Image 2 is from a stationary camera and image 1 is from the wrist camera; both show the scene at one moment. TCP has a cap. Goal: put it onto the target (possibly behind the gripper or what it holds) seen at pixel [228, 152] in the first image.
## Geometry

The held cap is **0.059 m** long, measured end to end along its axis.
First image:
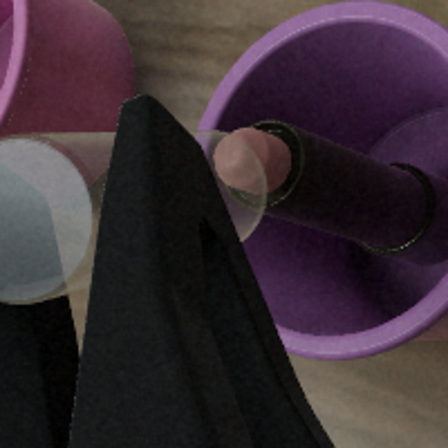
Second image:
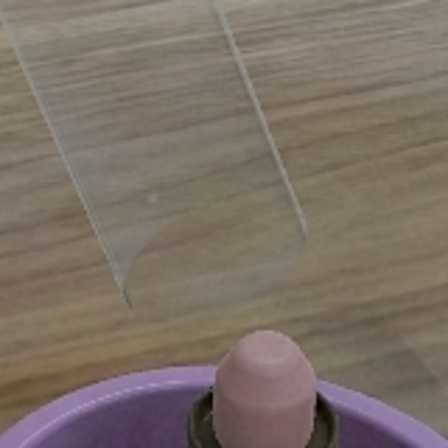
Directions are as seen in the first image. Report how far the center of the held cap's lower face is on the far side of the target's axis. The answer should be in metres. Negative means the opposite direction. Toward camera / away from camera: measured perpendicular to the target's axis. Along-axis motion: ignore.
-0.0031
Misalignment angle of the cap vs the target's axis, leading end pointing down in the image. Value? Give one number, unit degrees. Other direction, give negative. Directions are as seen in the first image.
-8
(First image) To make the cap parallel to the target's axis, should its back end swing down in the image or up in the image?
Up
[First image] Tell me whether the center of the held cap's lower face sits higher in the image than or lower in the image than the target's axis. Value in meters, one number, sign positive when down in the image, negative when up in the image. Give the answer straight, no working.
0.0072
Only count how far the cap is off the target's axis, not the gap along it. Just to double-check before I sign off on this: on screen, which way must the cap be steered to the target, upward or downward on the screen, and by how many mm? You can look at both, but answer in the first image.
Upward, 7.2 mm
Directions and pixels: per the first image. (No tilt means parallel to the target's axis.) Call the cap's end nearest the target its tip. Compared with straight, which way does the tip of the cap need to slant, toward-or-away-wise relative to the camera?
Toward the camera
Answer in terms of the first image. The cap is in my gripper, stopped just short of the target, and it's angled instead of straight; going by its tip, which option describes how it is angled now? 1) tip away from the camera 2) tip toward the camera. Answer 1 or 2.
1
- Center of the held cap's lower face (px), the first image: (204, 192)
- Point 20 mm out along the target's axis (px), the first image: (151, 124)
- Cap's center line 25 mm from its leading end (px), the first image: (141, 200)
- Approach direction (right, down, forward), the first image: [0.60, 0.21, 0.77]
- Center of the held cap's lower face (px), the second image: (213, 257)
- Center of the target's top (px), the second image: (267, 346)
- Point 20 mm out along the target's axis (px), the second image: (275, 177)
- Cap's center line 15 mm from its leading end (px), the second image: (161, 136)
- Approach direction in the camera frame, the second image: [0.07, 0.86, 0.51]
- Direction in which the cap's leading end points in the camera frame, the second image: [0.41, 0.82, 0.41]
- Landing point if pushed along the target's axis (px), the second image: (212, 309)
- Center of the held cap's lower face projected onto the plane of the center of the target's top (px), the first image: (228, 200)
